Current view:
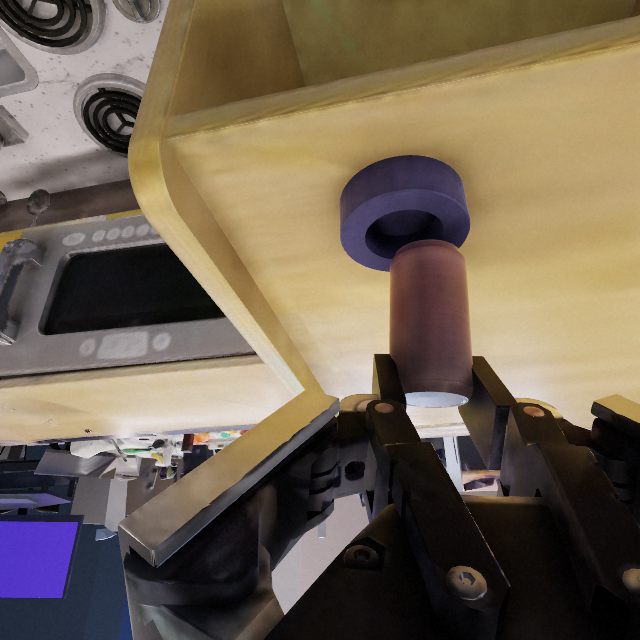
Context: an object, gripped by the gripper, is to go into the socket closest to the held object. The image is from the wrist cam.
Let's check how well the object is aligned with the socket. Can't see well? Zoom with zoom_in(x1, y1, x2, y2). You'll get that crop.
zoom_in(300, 150, 600, 450)
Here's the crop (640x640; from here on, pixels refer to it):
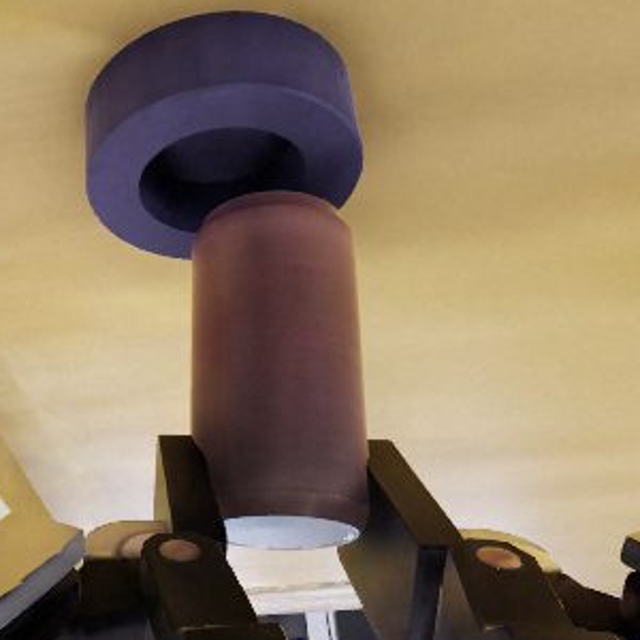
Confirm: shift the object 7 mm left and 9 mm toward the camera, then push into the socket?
No. Tilt the object's back end 5° right and 5° toward the camera, pivoting on its leading end. Then make that move, and slide it straight in.
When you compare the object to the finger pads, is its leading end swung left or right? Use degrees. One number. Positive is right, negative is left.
2
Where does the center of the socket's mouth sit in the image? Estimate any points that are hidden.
[222, 184]
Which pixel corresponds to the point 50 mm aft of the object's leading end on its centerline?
[279, 507]
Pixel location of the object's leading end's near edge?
[267, 189]
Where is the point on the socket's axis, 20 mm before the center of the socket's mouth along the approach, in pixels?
[232, 283]
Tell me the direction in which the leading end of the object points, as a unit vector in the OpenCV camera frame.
[0.06, -0.92, 0.38]
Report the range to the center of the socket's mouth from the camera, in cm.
17.7 cm
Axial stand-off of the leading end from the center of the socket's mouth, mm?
4 mm
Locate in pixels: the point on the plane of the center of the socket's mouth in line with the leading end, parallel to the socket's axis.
[268, 207]
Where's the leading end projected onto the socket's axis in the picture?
[224, 204]
